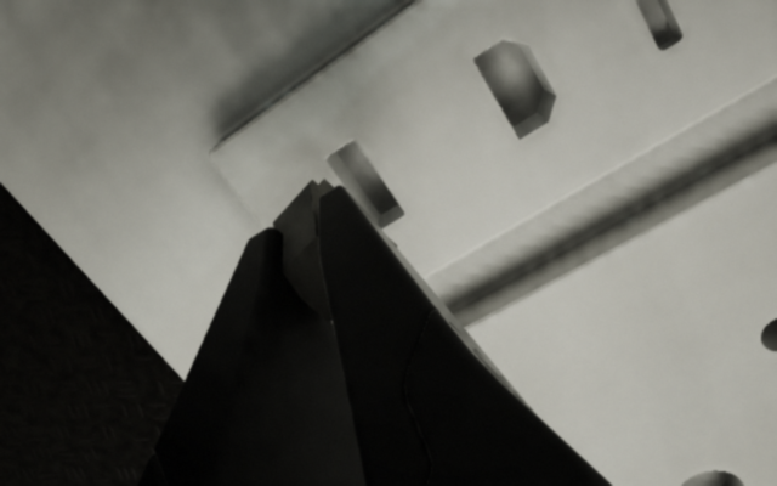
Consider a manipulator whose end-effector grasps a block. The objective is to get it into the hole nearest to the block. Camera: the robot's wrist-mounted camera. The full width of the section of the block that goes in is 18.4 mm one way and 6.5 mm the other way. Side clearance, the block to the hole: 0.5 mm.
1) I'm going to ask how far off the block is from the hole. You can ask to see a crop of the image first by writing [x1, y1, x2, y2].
[220, 60, 470, 310]
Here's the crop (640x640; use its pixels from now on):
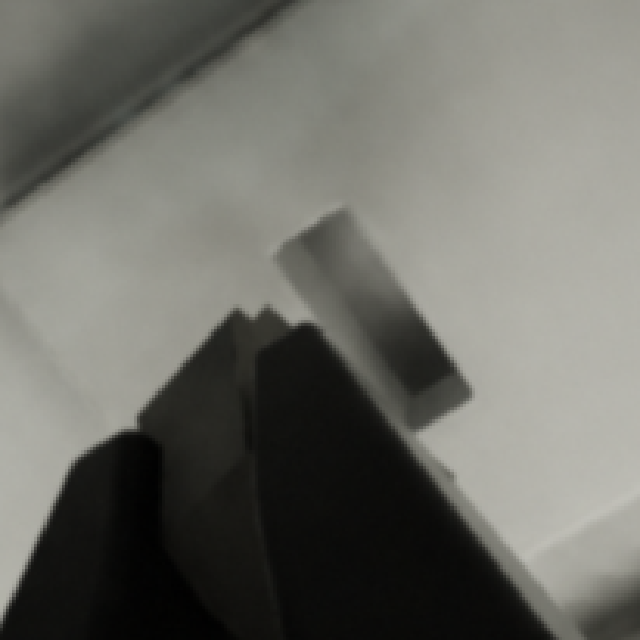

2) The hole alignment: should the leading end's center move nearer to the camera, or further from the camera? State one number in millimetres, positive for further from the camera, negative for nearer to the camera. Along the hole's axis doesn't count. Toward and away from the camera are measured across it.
-2.6

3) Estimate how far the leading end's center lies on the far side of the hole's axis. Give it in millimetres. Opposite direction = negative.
+2.6

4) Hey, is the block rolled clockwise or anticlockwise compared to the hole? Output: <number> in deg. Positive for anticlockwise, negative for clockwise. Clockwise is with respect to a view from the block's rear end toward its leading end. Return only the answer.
+13.2

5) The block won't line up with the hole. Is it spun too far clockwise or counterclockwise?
It's spun 13.2° too far counterclockwise.

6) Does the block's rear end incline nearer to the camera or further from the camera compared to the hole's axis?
nearer

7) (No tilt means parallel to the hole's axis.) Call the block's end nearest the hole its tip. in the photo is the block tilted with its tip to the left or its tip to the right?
right

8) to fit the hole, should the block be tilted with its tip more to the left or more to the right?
left
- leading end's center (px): [333, 422]
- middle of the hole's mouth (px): [373, 325]
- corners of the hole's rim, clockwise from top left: [268, 252], [343, 202], [475, 395], [402, 440]
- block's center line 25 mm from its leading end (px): [264, 557]
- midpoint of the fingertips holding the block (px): [237, 444]
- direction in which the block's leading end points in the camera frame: [0.09, -0.33, 0.94]
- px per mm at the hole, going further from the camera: 11.5
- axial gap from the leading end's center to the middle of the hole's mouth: 17.4 mm
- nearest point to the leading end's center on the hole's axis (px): [350, 392]
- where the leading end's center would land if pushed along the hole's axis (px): [359, 351]
